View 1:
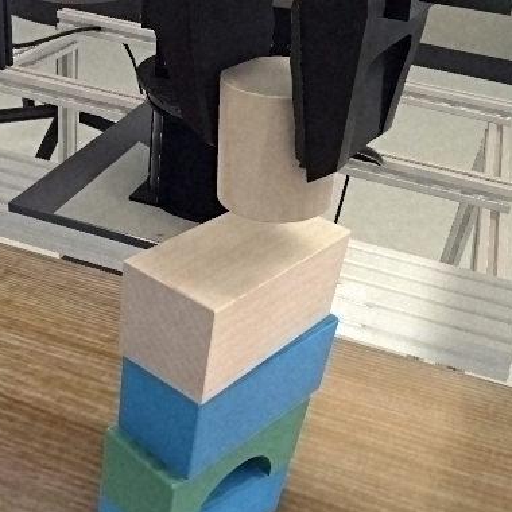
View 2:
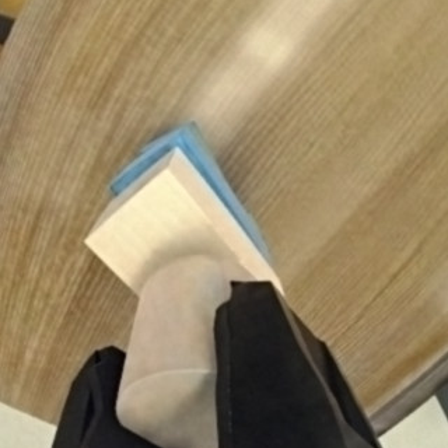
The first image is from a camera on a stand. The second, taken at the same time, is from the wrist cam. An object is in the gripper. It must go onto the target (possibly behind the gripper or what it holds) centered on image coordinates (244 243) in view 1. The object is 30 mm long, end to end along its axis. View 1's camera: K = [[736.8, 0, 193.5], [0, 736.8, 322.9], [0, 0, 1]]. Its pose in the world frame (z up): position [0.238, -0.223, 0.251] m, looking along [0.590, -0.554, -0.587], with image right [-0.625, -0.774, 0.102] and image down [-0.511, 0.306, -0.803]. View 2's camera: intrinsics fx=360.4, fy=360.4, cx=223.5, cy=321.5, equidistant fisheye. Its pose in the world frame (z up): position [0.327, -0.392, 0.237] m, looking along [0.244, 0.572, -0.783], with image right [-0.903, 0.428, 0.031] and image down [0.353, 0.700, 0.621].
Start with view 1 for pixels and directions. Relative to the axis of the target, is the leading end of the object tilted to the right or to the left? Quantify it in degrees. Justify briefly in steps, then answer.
Leading end at (274, 196)
30 mm back along its center line: (283, 75)
If it were straight, that would be at (296, 75)
The difference has a component of 12.5 px to the left
At about 4.45 px/mm, that's 12.5 / 4.45 = 2.8 mm
Its tail end leans asin(2.8 / 30) = 5° that way, so its leading end points to the right
=> Right, 5°
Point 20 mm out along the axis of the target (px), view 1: (256, 173)
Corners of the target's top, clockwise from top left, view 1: (122, 258), (267, 191), (352, 230), (214, 312)
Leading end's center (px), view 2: (202, 306)
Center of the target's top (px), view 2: (196, 288)
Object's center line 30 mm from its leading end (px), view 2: (198, 422)
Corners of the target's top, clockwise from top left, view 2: (79, 240), (167, 167), (296, 332), (217, 374)
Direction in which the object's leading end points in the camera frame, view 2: [-0.01, -0.69, 0.72]
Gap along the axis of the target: 14.8 mm
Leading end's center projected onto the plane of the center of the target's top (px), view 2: (203, 273)
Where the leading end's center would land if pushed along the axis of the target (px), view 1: (264, 247)
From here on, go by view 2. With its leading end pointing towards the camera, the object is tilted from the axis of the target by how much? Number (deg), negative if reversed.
+5
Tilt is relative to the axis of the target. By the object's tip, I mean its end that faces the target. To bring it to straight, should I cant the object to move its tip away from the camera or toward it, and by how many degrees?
Tip away from the camera, 5°
